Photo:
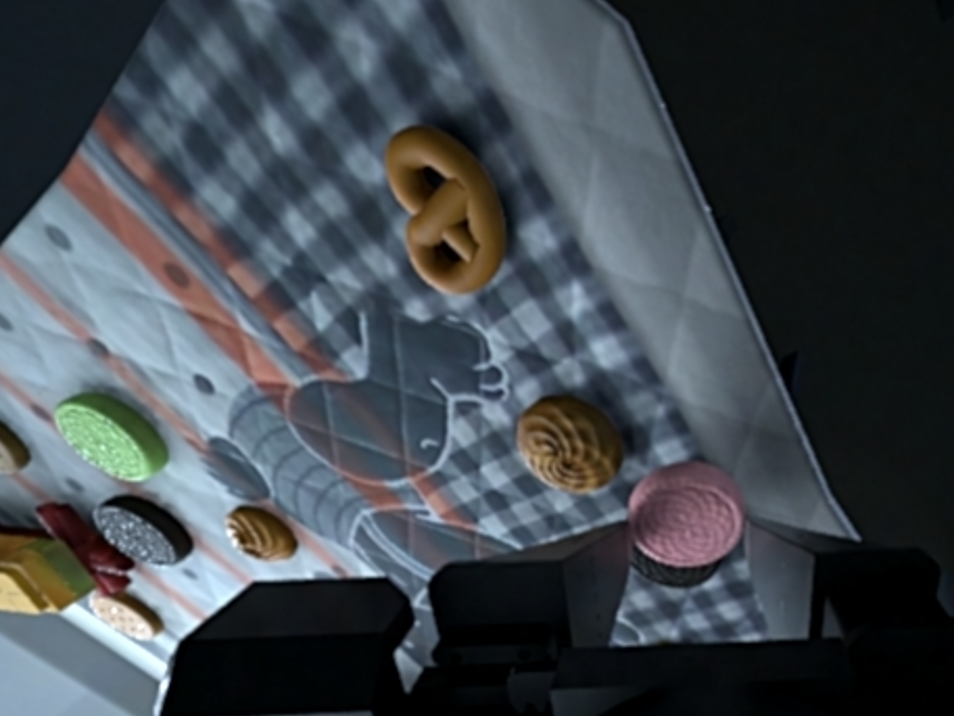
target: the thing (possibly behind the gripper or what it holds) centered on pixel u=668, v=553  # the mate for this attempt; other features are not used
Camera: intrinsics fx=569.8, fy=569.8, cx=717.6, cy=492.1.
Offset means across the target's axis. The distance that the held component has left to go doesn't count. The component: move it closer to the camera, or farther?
Farther
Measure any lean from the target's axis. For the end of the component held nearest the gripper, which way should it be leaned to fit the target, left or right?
left
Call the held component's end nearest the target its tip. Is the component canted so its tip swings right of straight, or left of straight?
Left
